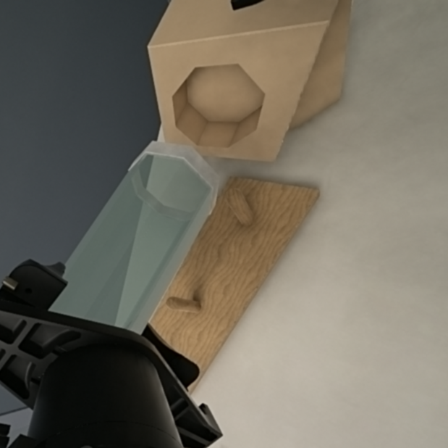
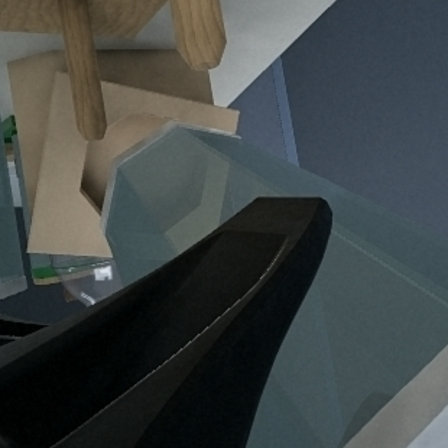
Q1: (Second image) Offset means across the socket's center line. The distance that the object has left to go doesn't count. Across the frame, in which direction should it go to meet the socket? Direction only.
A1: left
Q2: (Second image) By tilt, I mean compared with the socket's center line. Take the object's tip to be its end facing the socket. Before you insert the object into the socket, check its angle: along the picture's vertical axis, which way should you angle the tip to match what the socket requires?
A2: Down
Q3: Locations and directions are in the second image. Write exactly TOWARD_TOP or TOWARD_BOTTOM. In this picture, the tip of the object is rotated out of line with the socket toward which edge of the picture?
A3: TOWARD_TOP
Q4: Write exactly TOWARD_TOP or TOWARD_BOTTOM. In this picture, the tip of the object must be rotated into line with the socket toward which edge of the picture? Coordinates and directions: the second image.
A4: TOWARD_BOTTOM
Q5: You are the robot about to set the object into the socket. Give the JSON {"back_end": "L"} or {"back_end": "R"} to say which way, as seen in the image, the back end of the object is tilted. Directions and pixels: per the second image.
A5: {"back_end": "R"}
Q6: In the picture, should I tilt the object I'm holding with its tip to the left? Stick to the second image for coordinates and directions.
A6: No
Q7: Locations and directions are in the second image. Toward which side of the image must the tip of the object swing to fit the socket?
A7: Right
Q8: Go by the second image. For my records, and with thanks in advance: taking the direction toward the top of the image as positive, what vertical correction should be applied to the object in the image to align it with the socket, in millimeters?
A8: +3.2 mm
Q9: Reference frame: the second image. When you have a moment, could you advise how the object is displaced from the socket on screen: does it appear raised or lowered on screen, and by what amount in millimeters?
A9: Lowered, 3.2 mm
